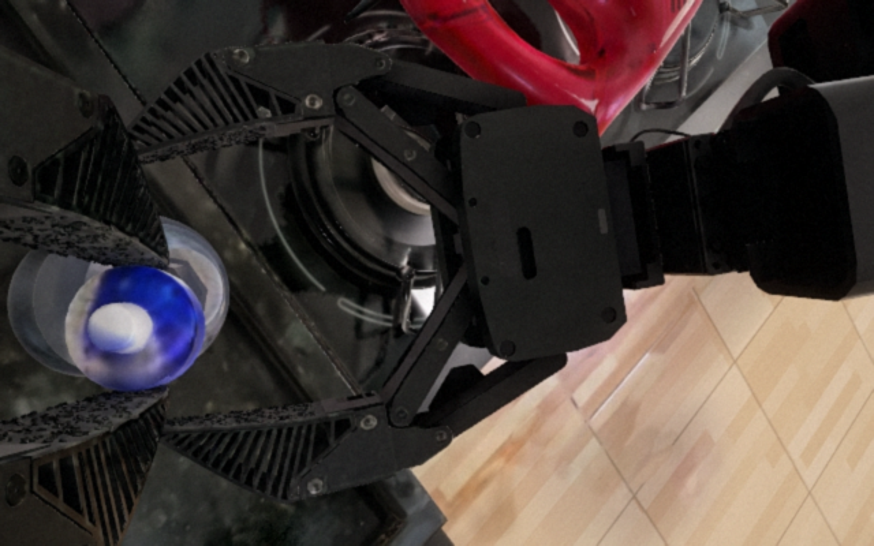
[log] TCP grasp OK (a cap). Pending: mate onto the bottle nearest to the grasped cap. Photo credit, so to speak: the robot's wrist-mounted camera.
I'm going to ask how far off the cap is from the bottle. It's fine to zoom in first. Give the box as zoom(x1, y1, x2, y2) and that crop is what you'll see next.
zoom(0, 180, 290, 470)
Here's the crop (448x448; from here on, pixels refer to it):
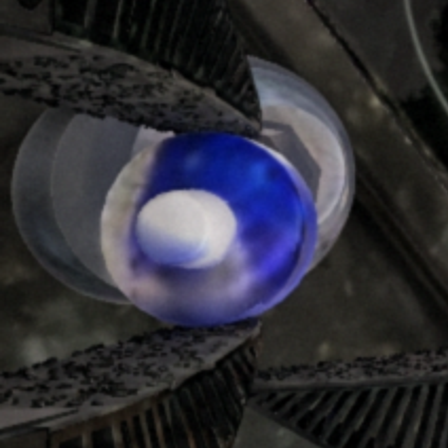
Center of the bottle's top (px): (250, 185)
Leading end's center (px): (224, 228)
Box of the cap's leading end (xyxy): [128, 137, 318, 321]
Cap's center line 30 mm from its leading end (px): (174, 228)
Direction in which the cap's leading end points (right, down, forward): [-0.12, 0.07, 0.99]
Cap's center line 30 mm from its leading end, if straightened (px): (270, 230)
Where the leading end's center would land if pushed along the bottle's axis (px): (213, 228)
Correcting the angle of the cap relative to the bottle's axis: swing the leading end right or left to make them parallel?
Left
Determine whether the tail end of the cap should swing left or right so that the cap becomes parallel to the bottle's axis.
Right
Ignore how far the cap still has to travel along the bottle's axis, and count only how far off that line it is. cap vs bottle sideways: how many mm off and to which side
6 mm, left
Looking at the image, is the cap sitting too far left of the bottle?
Yes
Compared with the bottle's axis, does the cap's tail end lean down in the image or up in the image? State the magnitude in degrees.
Up, 1 deg
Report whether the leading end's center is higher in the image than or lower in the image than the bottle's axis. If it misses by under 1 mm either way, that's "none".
Lower
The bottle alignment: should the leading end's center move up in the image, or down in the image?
Up
